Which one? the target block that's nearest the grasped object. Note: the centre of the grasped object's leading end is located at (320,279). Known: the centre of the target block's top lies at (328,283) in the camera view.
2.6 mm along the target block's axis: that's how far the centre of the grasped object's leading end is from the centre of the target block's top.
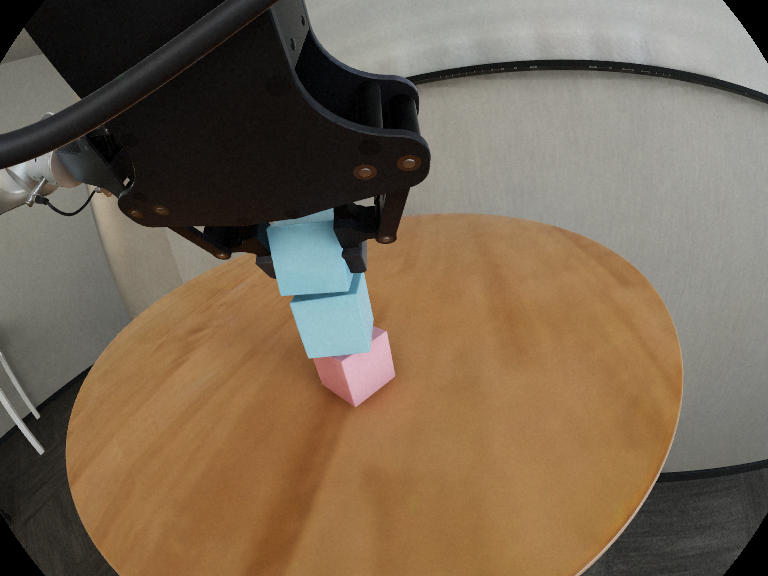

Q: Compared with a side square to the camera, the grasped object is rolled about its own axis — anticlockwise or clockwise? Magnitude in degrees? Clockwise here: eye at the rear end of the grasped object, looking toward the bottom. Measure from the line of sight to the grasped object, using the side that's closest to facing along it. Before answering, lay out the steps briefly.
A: Across its bottom, its midline runs from (290,282) to (352,277)
Square to the camera, that would run from (288,285) to (352,274)
So it's rolled about 16° clockwise
So: 16° clockwise
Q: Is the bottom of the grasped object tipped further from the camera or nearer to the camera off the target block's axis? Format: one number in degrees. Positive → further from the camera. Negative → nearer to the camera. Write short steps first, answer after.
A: If it were straight, the grasped object would be seen about 70° from end-on
It's seen about 68° from end-on
Its rear end leans 70 - 68 = 2° nearer to the camera, so its bottom points further from the camera
So: 2
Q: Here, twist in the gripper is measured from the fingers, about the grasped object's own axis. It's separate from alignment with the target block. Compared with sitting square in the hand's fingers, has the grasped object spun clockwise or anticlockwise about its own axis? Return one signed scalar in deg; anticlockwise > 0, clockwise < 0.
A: 1
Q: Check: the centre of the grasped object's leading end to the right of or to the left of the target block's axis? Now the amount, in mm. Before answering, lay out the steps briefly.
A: Bottom at (320,279), target block at (328,283)
Gap along the axis ≈ 2.6 mm
Pushed straight on, it lands at (322,284)
Its miss has a component of 6.4 px to the left
Scale that way ≈ 2.16 px/mm
Offset = 6.4 / 2.16 = 3.0 mm
So: 3.0 mm left
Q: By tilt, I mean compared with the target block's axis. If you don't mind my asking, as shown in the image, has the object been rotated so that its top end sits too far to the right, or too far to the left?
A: Its top end sits 4° too far to the right.
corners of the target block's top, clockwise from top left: (305,276), (363,267), (357,293), (288,303)
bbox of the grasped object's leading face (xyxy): [280, 265, 356, 296]
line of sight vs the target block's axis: 69°
